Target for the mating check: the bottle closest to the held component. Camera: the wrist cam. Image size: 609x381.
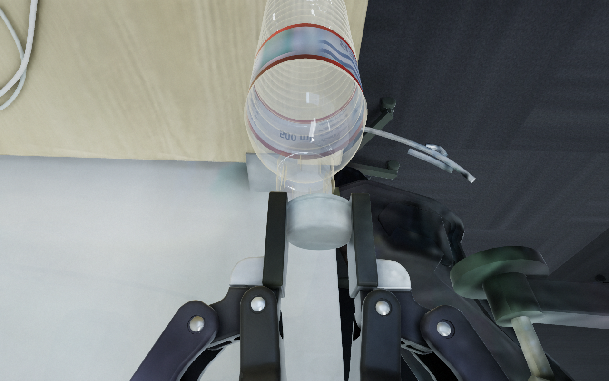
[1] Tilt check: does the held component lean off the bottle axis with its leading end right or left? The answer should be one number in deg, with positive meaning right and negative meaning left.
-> 1

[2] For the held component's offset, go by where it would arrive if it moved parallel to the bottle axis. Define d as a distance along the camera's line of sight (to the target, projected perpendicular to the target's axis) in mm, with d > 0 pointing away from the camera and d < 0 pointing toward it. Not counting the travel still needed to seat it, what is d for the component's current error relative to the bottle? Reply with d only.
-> 3.3

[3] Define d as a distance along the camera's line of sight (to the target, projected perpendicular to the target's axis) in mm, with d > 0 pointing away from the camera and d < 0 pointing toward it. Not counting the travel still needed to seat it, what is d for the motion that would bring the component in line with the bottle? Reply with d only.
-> -3.3

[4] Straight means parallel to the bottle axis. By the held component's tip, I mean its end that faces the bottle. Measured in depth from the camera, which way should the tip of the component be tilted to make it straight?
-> Away from the camera

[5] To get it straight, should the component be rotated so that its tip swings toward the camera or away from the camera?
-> Away from the camera
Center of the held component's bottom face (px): (318, 211)
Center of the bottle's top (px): (305, 187)
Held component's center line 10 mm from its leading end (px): (319, 233)
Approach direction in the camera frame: [0.00, -0.75, 0.66]
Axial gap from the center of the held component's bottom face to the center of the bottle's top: 10.0 mm
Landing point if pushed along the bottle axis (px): (318, 192)
